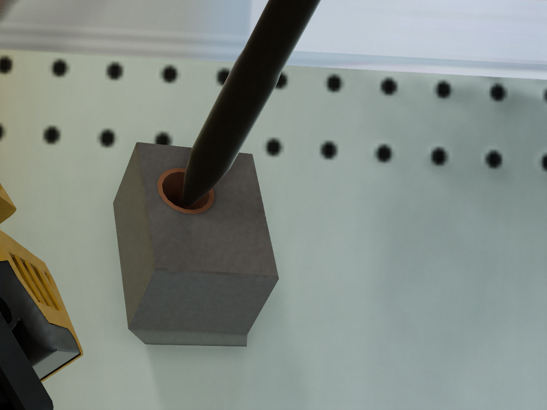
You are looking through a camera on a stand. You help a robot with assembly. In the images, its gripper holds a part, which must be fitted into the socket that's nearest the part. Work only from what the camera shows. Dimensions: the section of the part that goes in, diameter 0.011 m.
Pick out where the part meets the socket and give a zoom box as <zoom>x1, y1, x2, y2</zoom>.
<zoom>90, 70, 290, 270</zoom>
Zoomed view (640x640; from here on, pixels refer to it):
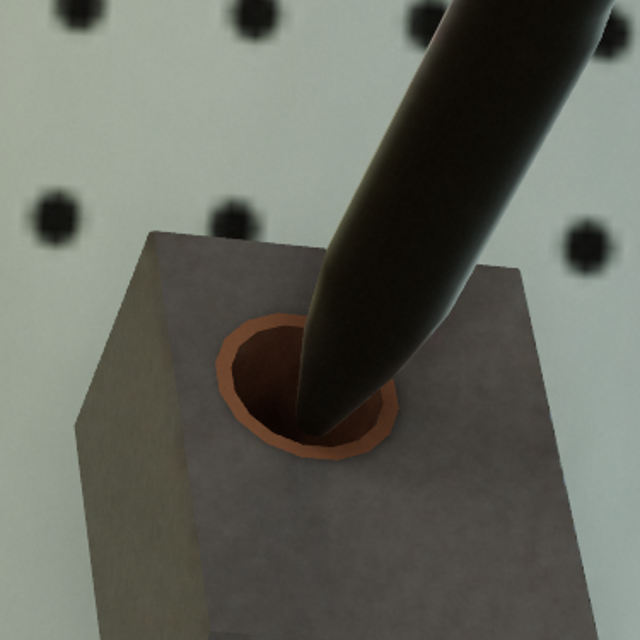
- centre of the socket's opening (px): [307, 385]
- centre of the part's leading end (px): [312, 422]
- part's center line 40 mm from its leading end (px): [489, 84]
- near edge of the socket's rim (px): [283, 438]
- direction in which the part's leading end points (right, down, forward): [-0.38, 0.65, 0.66]
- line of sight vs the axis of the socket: 44.1°
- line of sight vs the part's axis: 46.8°
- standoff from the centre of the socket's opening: 1 mm
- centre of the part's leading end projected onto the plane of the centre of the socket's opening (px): [308, 431]
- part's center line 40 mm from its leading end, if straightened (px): [462, 91]

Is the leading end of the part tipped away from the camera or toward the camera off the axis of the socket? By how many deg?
toward, 3.1°

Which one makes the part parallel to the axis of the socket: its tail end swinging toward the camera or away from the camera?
toward

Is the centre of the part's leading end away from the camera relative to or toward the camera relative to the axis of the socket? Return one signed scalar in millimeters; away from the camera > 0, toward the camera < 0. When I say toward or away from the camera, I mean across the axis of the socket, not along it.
-5
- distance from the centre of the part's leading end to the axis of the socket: 5 mm
